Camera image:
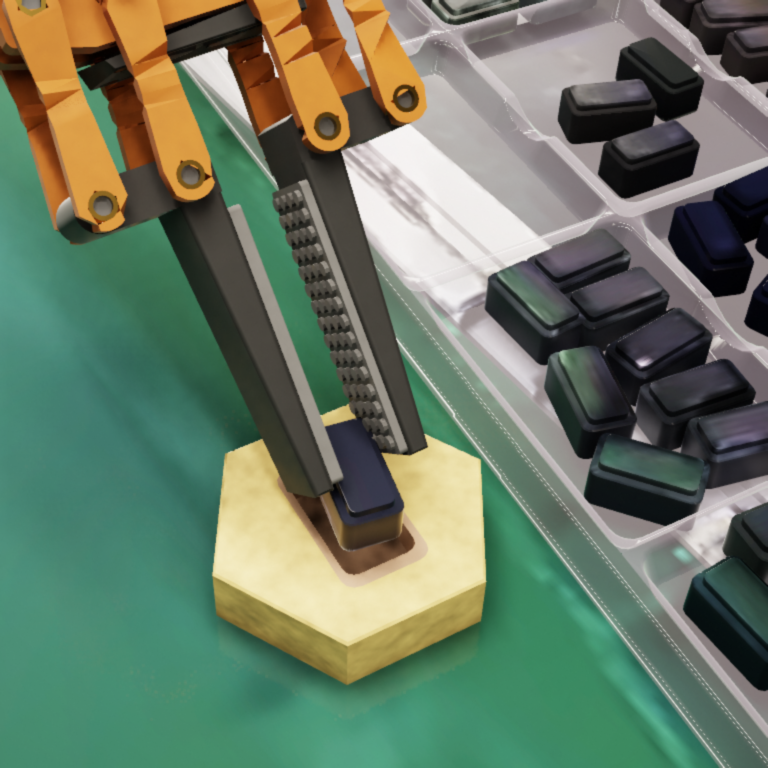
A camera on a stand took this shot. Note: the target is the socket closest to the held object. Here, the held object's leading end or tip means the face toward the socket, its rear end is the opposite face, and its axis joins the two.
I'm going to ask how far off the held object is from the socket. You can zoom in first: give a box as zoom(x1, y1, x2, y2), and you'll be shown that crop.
zoom(270, 430, 470, 630)
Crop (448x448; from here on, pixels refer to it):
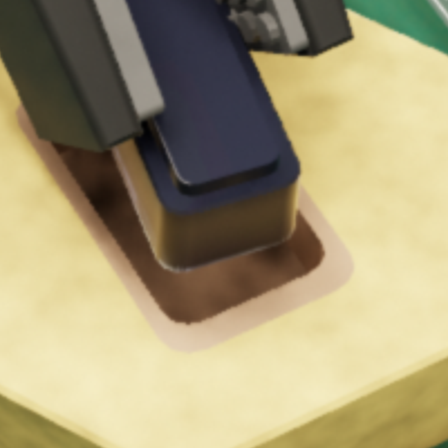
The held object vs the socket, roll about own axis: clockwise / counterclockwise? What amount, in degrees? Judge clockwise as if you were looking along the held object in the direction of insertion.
9° clockwise
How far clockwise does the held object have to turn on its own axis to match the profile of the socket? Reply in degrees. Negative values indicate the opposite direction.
-9
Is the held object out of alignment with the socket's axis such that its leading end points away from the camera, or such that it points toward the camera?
Away
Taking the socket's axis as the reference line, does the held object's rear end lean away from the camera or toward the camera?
Toward
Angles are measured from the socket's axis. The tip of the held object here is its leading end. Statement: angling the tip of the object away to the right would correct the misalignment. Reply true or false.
true
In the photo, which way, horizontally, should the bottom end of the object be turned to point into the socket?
Right
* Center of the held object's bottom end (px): (186, 152)
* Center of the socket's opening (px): (182, 188)
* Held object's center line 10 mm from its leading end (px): (190, 95)
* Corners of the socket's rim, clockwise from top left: (34, 117), (187, 53), (335, 261), (176, 332)
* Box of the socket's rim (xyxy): [34, 53, 335, 332]
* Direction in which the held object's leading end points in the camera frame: [-0.05, 0.62, 0.79]
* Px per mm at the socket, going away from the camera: 7.8
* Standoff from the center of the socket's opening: 5.9 mm
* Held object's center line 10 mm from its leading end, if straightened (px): (187, 89)
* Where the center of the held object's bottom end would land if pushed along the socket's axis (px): (185, 187)
